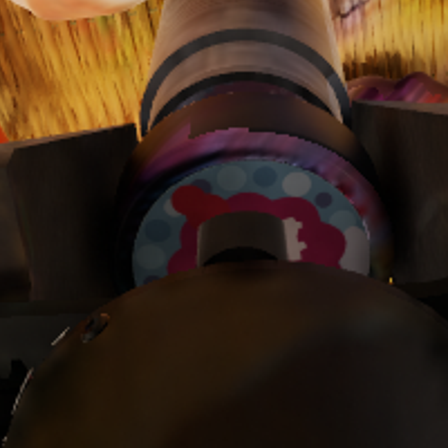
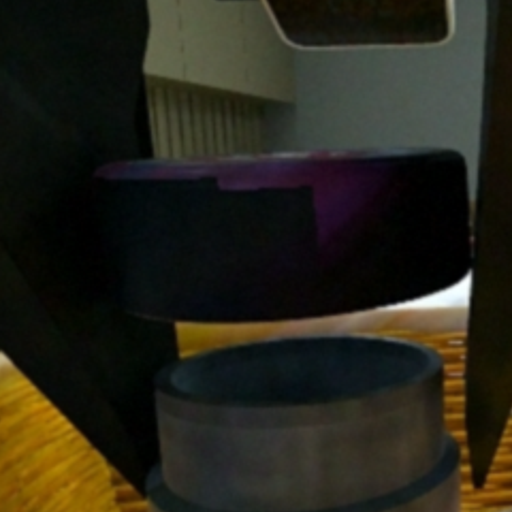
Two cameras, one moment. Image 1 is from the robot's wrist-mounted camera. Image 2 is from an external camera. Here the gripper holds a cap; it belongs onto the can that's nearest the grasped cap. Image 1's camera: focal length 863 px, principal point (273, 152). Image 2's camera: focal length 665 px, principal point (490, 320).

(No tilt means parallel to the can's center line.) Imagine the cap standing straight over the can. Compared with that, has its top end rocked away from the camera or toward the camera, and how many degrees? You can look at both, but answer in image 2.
Toward the camera, 4.7 degrees.

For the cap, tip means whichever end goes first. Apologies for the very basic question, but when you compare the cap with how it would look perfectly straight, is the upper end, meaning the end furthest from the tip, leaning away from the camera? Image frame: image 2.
No

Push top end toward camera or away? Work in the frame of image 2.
away

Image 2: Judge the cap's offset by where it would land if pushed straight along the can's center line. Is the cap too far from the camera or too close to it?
Too far from the camera, by 3.2 mm.

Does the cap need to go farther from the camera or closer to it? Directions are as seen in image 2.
Closer to the camera, by 3.2 mm.

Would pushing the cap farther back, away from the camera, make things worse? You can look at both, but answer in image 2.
Yes

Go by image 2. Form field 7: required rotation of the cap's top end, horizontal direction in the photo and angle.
Right, 3.0°

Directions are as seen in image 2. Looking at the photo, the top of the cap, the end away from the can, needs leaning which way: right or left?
right
